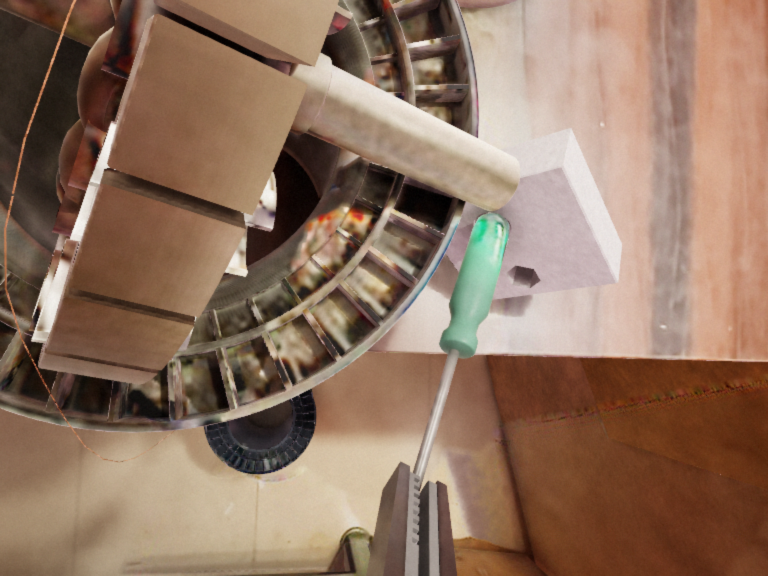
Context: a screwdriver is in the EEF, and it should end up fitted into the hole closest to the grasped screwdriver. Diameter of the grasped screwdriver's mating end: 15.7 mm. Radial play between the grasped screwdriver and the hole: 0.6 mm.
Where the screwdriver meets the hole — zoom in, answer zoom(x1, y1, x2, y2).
zoom(430, 170, 600, 340)
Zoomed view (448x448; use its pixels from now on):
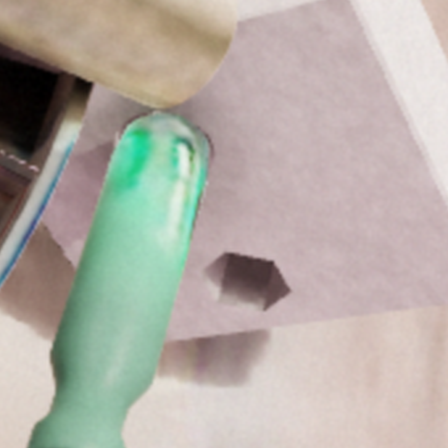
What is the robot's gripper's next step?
Swing the screwdriver's back end 5° closer to the camera, pivoting on its leading end. Shift the screwdriver 0.61 cm farther from the camera. Then slide it straight in.
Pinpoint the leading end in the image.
[169, 133]
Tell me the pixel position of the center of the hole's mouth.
[164, 149]
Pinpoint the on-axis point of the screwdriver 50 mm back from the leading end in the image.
[97, 384]
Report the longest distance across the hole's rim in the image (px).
102 px
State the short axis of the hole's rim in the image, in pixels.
71 px
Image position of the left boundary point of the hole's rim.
[115, 136]
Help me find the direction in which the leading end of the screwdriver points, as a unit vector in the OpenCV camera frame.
[0.31, -0.80, 0.51]
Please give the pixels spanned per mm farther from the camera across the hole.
4.2
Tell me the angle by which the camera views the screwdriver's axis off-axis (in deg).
49°
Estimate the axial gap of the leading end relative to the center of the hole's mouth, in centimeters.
0.21 cm
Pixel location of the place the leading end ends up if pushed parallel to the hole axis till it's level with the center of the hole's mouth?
[172, 124]
